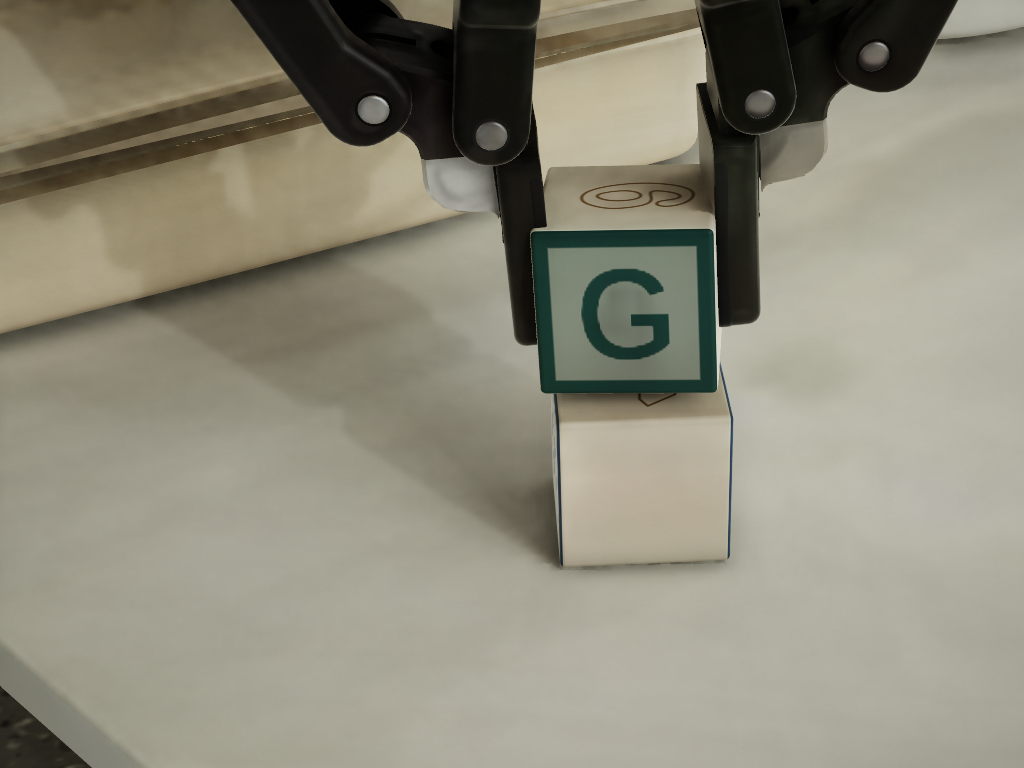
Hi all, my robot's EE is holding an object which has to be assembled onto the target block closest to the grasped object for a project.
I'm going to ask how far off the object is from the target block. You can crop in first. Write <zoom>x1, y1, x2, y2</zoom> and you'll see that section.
<zoom>430, 160, 810, 540</zoom>
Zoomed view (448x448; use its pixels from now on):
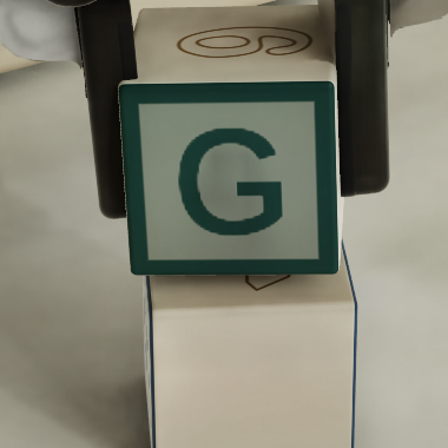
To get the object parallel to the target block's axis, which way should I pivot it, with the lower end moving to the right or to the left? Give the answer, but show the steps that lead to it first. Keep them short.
Lower end at [240, 230]
20 mm back along its center line: [235, 106]
If it were straight, that would be at [240, 110]
The difference has a component of 5.0 px to the left
At about 6.97 px/mm, that's 5.0 / 6.97 = 0.7 mm
Its upper end leans asin(0.7 / 20) = 2° that way, so its lower end points to the right
=> Left
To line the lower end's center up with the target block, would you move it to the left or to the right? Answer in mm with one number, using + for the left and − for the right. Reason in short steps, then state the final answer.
Lower end at [240, 230], target block at [245, 254]
Gap along the axis ≈ 2.9 mm
Pushed straight on, it lands at [240, 247]
Its miss has a component of 4.6 px to the left
Scale that way ≈ 6.77 px/mm
Offset = 4.6 / 6.77 = 0.7 mm
=> -0.7
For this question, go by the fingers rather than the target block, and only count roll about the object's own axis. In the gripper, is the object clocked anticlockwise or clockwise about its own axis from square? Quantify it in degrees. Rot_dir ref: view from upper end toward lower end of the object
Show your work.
Across its lower end, its midline runs from [140, 231] to [342, 230]
Square in the fingers, that would run from [139, 237] to [341, 223]
So it's rolled about 8° clockwise
=> Clockwise, 8°
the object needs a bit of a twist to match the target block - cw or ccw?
ccw
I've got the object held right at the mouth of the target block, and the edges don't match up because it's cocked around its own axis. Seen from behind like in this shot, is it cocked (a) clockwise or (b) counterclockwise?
a
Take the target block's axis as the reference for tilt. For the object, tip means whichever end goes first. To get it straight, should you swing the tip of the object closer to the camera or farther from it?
farther
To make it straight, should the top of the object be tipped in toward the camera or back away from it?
It should be tipped 4 degrees in toward the camera.
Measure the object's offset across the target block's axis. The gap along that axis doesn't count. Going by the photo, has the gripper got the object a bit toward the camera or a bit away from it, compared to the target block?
A bit away from the camera, 1.9 mm.
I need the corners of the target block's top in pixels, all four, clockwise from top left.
[138, 208], [336, 199], [360, 303], [148, 312]
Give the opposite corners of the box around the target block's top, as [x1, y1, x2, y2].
[138, 199, 360, 312]
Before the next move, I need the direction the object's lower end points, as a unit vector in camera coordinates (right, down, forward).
[0.07, 0.89, 0.45]
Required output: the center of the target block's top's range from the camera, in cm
36.6 cm
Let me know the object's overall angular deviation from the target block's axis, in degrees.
4°
